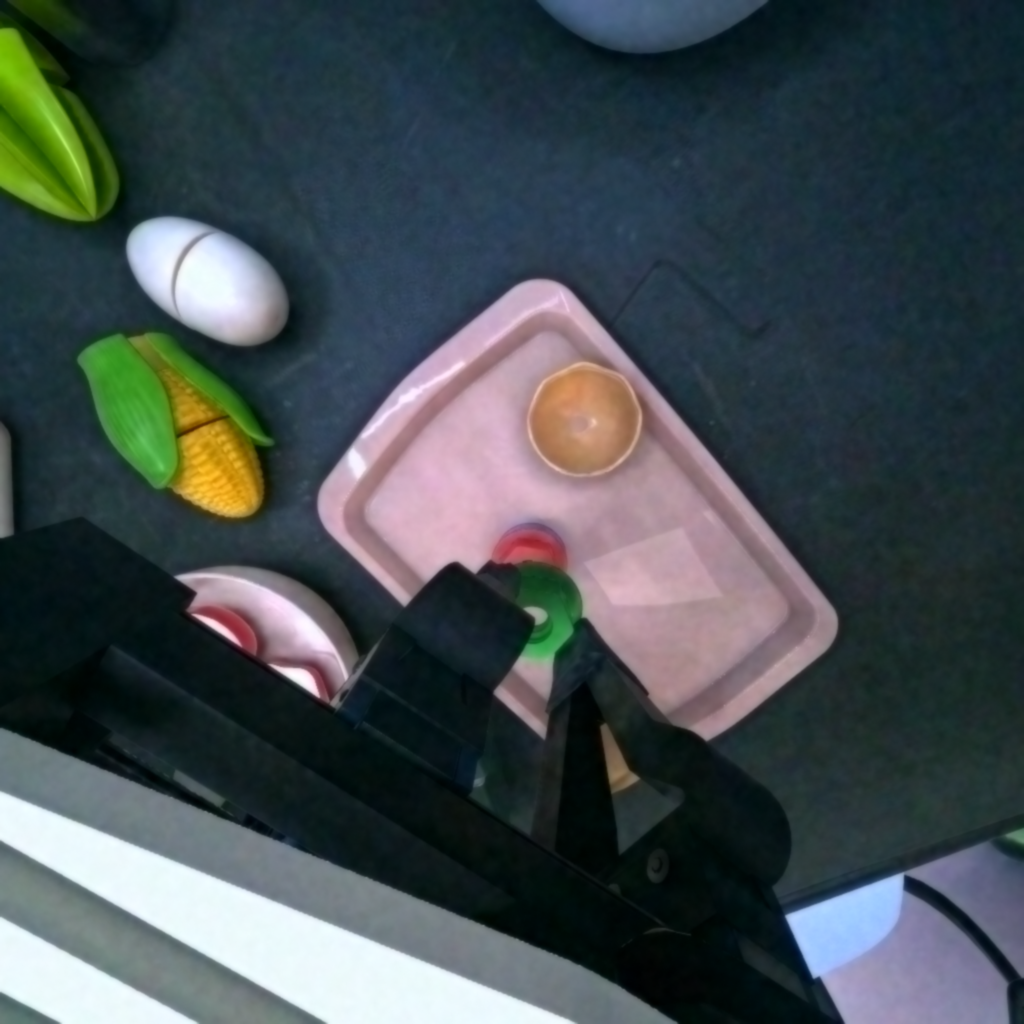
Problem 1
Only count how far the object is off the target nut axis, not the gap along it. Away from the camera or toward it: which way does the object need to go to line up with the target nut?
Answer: away
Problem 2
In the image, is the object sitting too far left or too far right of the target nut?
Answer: Right
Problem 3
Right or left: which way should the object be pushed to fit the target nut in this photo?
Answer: It should be pushed to the left.
